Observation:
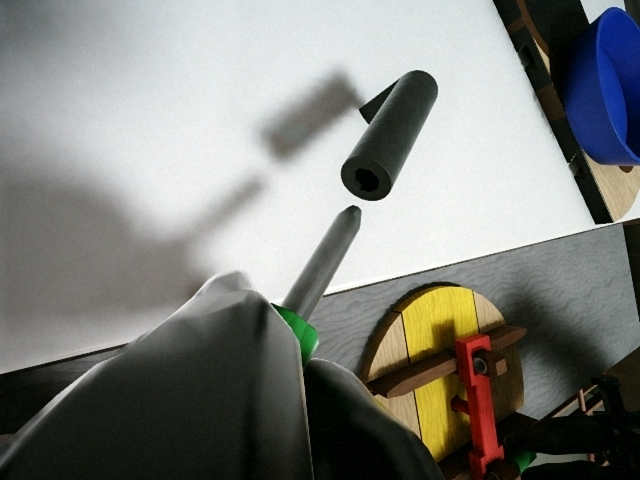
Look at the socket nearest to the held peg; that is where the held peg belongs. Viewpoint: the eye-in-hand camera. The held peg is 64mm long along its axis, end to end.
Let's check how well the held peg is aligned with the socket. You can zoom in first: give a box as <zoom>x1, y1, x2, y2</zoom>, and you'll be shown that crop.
<zoom>250, 110, 440, 300</zoom>
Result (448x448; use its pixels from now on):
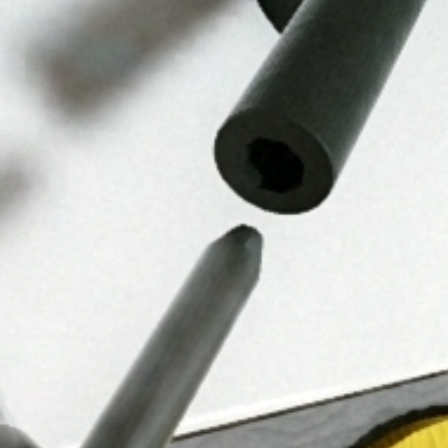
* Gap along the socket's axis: 6 mm
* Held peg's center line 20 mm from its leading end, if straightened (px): [179, 358]
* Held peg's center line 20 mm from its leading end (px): [177, 357]
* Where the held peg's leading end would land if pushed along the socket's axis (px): [268, 201]
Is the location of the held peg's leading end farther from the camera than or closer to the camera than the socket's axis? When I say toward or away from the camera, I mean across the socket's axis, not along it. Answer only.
Farther
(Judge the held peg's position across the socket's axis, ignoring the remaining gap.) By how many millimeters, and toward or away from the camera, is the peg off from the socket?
6 mm away from the camera.
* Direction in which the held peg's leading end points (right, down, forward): [0.45, -0.71, 0.54]
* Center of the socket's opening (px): [271, 166]
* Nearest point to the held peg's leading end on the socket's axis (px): [251, 201]
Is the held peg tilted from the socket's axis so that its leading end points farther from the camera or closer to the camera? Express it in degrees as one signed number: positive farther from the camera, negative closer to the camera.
0
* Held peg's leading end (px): [249, 235]
